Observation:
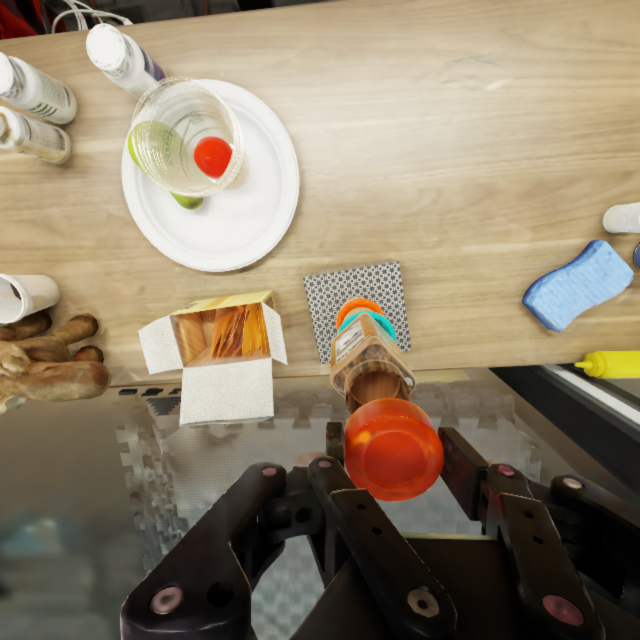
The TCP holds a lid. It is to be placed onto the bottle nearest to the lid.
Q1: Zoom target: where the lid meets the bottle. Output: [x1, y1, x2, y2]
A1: [310, 320, 500, 510]
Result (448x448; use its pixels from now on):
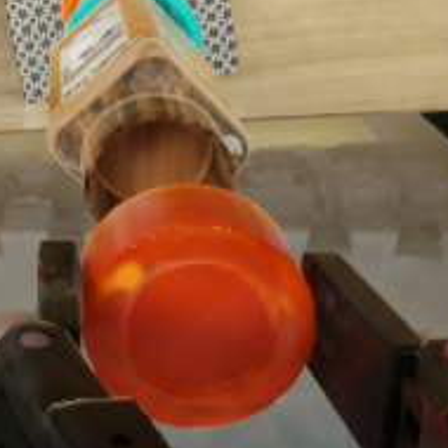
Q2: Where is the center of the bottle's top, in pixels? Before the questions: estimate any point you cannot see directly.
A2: (159, 185)
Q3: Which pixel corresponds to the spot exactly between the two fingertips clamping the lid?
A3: (183, 286)
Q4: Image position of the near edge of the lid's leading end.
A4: (158, 186)
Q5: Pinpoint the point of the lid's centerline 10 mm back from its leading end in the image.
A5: (194, 313)
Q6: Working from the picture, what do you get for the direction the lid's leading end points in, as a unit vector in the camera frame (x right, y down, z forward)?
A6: [0.02, -0.23, 0.97]
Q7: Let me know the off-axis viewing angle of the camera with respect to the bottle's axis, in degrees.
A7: 28
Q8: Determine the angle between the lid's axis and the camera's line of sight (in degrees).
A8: 34
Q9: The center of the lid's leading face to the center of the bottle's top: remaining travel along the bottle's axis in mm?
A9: 34.1 mm
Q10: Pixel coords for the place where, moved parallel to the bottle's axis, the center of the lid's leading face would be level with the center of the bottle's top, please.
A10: (163, 202)
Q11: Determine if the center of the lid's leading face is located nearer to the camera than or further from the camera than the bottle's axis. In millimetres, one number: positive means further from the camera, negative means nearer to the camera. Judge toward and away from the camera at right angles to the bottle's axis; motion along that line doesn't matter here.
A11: 4.6
